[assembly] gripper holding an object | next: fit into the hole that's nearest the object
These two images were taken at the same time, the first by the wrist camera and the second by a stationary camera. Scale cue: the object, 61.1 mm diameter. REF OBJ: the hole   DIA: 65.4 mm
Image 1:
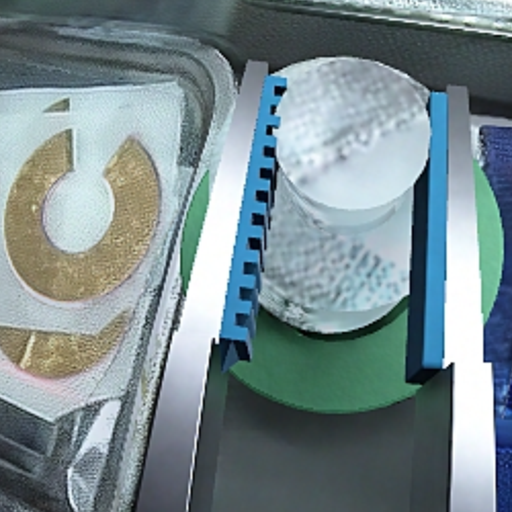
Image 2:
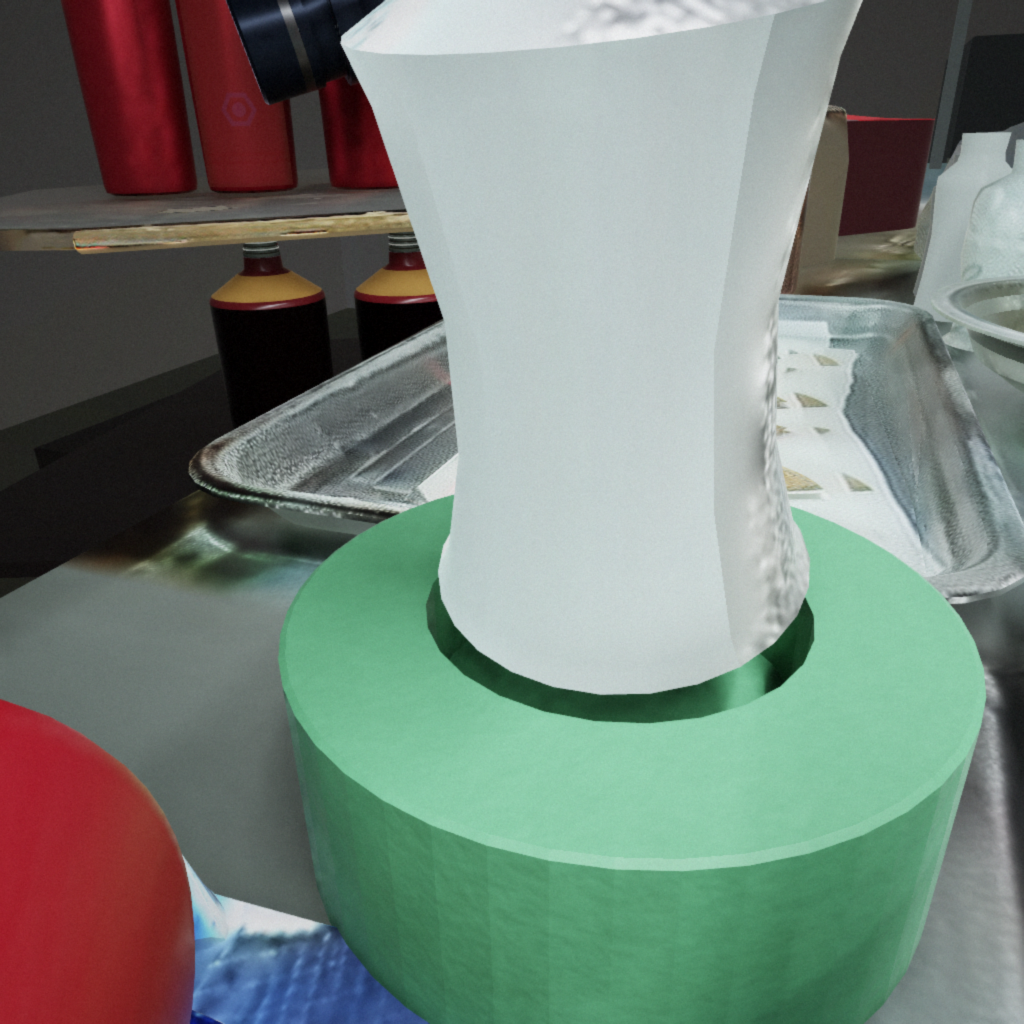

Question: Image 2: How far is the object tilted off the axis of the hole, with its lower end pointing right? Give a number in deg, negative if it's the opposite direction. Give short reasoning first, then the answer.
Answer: Lower end at [617, 551]
50 mm back along its center line: [605, 263]
If it were straight, that would be at [630, 241]
The difference has a component of 22.9 px left
At about 7.34 px/mm, that's 22.9 / 7.34 = 3.1 mm
Its top leans asin(3.1 / 50) = 4° that way, so its lower end points right
Answer: 4

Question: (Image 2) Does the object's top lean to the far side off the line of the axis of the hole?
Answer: No

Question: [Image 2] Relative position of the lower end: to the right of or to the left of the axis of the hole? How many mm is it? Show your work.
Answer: Lower end at [617, 551], hole at [615, 598]
Gap along the axis ≈ 9.3 mm
Pushed straight in, it lands at [616, 598]
Its miss has a component of 0.8 px right
Scale that way ≈ 5.8 px/mm
Offset = 0.8 / 5.8 = 0.1 mm
Answer: Right, 0.1 mm
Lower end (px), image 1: [328, 239]
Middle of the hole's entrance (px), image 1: [334, 245]
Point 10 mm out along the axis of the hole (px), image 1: [328, 239]
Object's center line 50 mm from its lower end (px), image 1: [335, 207]
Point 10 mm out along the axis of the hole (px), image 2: [617, 547]
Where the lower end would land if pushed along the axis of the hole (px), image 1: [334, 245]

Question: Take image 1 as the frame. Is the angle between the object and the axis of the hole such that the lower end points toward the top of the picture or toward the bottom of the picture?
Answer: Up

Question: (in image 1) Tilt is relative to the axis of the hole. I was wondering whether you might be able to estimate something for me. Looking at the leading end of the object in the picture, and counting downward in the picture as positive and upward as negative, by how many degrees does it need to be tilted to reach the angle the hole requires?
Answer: +3°
